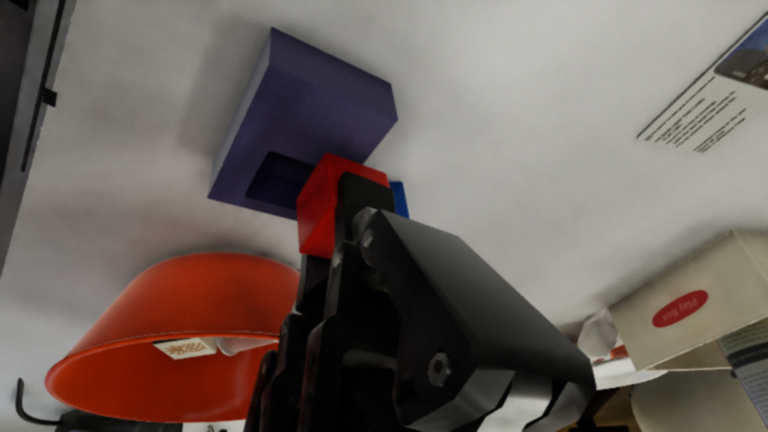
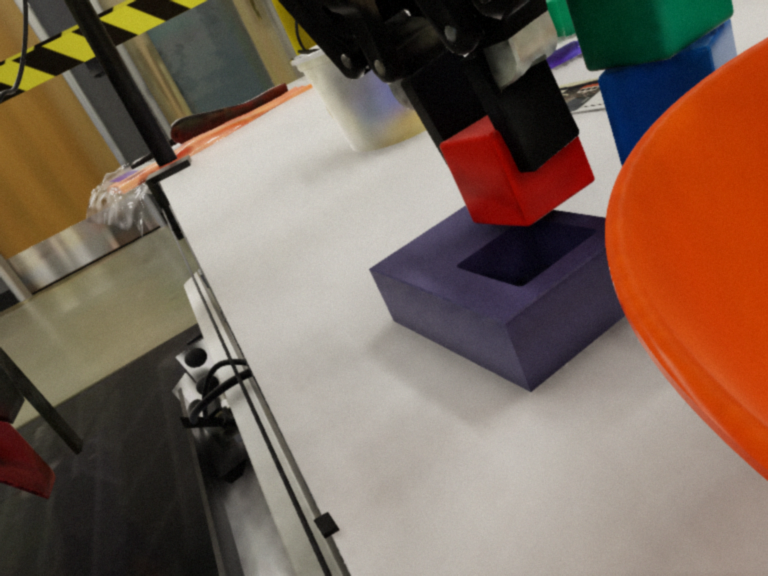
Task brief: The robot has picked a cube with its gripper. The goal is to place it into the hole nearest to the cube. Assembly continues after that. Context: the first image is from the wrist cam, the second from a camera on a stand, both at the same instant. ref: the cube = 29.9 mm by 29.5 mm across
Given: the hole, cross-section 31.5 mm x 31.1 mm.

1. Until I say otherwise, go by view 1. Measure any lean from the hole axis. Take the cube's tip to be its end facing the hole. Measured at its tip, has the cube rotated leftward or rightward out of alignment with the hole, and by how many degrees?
Leftward, 2.6°

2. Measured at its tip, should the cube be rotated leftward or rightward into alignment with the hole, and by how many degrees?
Rightward, 2.6°

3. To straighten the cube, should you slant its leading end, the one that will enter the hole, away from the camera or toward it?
toward

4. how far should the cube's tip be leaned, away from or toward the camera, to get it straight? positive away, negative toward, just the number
-5.6°

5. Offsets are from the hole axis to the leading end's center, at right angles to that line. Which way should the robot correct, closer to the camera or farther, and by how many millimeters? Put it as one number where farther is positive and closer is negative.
+3.8 mm

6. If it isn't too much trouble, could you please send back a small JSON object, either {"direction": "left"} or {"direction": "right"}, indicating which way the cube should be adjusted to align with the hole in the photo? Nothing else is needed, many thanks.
{"direction": "left"}

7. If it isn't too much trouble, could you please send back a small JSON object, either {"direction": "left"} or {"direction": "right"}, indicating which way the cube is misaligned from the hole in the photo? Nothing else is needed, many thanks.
{"direction": "right"}

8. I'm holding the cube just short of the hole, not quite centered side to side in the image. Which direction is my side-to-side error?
Rightward.
